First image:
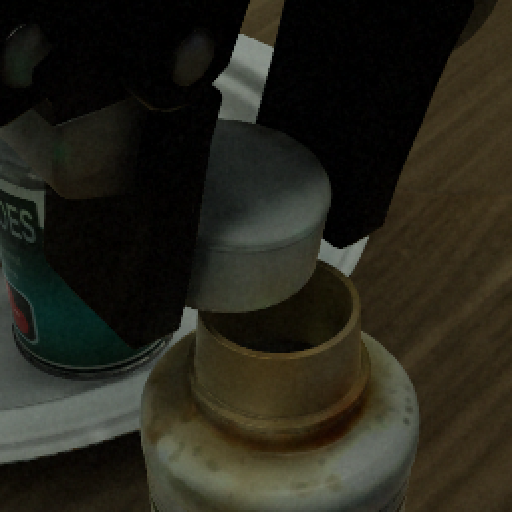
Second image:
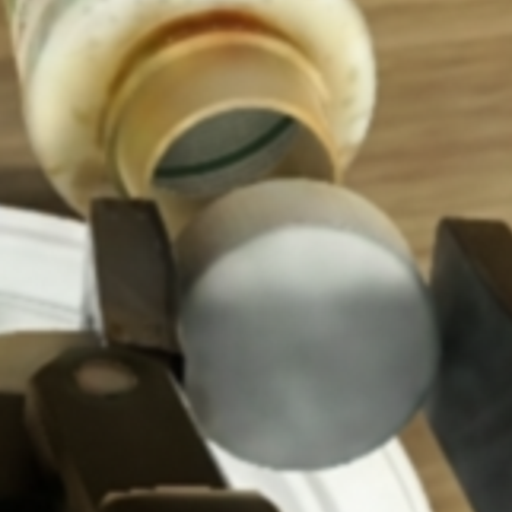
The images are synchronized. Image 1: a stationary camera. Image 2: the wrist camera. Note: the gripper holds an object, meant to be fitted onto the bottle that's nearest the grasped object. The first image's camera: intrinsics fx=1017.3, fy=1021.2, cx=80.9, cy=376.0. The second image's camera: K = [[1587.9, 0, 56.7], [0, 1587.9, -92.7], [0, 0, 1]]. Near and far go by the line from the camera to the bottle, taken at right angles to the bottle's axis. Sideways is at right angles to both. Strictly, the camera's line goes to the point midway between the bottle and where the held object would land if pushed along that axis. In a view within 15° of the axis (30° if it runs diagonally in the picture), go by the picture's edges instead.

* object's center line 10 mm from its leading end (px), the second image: (303, 347)
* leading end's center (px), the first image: (214, 242)
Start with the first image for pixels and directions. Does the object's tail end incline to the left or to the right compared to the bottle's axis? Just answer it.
right
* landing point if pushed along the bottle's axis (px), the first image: (215, 284)
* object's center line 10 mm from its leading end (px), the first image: (226, 185)
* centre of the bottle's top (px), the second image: (242, 191)
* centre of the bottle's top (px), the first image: (278, 301)
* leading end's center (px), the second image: (285, 301)
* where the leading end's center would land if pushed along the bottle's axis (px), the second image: (268, 260)
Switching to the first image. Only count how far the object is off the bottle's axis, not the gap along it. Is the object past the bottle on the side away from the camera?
Yes
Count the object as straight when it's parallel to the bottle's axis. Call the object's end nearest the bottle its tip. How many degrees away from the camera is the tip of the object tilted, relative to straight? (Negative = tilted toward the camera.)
4°
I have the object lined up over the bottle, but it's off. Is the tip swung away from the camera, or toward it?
Away from the camera.
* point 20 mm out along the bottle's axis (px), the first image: (282, 180)
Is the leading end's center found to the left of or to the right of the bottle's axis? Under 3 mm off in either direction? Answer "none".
left
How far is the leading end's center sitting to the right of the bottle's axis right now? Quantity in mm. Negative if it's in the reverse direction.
-8.7
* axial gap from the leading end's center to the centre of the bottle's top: 7.5 mm
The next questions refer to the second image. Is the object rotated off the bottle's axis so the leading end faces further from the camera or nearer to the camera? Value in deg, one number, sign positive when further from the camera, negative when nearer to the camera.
+10
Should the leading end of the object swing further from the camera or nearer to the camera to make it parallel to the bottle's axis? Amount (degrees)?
nearer, 10°
